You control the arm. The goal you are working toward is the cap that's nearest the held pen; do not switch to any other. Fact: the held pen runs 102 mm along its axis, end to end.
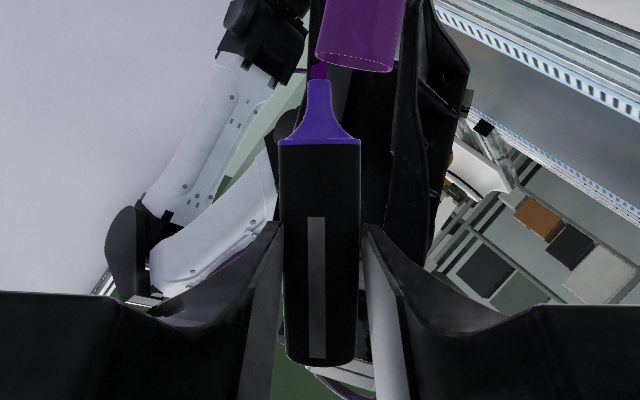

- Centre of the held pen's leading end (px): (319, 61)
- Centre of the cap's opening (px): (353, 62)
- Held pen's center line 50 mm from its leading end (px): (320, 212)
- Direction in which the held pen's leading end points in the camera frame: [-0.01, -1.00, -0.07]
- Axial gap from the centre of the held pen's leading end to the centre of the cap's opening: 3.0 mm
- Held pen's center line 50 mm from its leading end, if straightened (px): (289, 208)
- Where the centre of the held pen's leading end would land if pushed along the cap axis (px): (321, 52)
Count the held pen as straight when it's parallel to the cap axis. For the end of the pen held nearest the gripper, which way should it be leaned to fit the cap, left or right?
left
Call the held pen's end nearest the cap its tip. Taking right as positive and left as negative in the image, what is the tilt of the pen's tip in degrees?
-12°
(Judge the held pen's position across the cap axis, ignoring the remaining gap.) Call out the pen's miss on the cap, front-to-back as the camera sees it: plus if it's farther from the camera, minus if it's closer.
-5.2 mm
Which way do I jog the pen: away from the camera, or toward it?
away
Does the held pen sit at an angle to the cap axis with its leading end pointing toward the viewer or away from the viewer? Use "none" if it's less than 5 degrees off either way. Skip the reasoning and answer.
none
